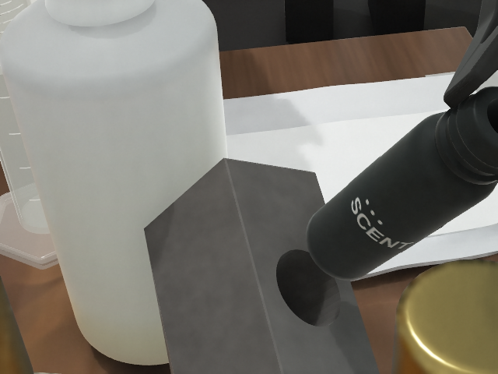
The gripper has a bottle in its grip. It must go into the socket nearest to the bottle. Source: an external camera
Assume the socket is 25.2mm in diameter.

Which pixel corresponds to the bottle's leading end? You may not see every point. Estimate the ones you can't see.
x=339, y=244
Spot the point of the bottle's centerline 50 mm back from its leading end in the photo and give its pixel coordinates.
x=429, y=176
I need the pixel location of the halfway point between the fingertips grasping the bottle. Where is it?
x=495, y=129
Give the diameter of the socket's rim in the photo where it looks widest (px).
84 px
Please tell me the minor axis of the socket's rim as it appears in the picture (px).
54 px
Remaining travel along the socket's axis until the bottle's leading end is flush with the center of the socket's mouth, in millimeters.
13.3 mm
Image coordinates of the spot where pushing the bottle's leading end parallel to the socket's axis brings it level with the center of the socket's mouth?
x=311, y=263
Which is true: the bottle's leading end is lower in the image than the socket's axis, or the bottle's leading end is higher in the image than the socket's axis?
higher
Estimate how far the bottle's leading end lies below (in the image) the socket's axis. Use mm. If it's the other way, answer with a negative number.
-5.8
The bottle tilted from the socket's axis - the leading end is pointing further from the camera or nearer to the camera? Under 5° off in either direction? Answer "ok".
further
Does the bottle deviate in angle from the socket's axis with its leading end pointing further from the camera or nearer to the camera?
further
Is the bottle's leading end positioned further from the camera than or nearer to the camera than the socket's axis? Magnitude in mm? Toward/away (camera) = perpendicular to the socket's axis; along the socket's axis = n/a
further, 6.9 mm
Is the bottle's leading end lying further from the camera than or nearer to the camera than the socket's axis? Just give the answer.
further
